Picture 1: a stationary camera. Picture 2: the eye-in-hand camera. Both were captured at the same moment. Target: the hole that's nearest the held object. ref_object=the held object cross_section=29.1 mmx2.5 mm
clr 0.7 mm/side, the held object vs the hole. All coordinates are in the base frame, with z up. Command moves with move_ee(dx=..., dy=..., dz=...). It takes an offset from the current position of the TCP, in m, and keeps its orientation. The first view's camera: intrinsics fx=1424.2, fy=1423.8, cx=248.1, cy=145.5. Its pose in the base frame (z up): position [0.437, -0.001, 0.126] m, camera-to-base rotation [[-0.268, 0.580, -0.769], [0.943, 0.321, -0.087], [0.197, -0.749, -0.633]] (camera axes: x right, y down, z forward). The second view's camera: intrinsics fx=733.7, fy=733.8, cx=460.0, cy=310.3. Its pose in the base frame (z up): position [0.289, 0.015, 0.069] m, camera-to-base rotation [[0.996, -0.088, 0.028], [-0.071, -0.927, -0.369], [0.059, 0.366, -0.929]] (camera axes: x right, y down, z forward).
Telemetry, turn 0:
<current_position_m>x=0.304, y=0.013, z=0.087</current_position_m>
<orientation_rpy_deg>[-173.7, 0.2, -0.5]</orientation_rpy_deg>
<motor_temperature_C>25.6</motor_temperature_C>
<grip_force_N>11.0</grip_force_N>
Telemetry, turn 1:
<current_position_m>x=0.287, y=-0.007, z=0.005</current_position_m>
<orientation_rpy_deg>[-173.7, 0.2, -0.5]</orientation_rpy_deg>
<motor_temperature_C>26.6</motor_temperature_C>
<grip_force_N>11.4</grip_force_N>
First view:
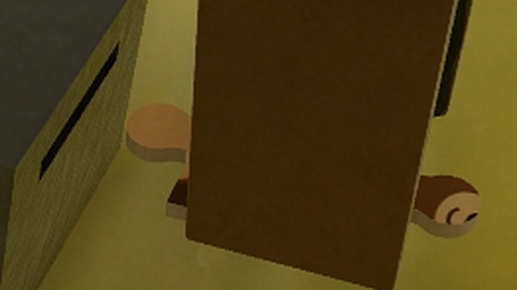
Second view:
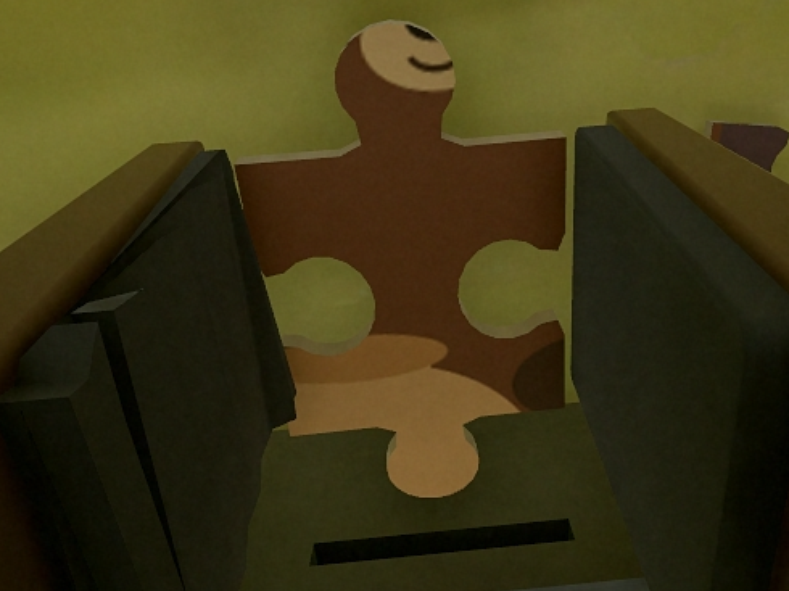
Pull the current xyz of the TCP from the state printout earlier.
x=0.287, y=-0.007, z=0.005
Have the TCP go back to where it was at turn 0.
move_ee(dx=0.017, dy=0.020, dz=0.082)
